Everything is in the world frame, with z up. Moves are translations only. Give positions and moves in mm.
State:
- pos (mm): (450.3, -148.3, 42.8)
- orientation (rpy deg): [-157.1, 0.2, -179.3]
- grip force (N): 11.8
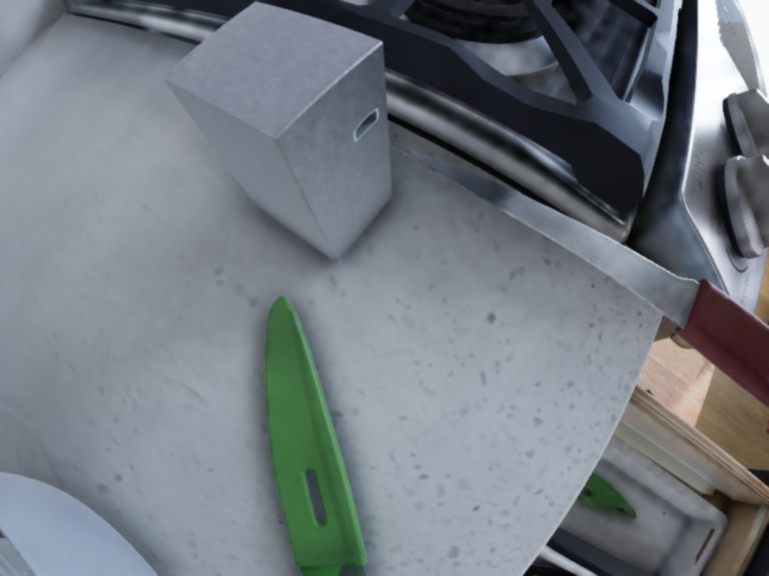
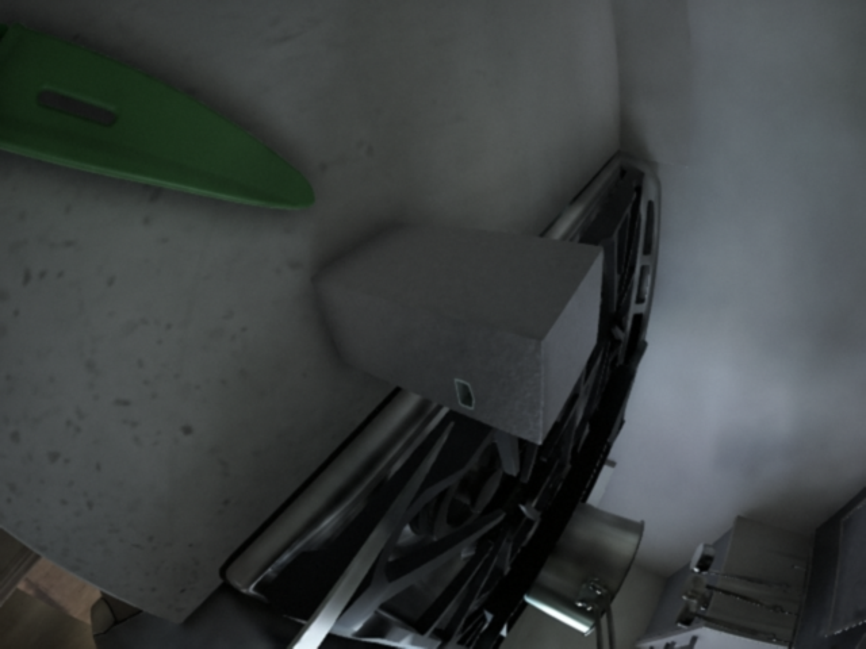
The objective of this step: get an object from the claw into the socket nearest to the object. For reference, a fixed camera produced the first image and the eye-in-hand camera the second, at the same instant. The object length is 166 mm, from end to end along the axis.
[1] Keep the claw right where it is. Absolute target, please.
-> (450.3, -148.3, 42.8)
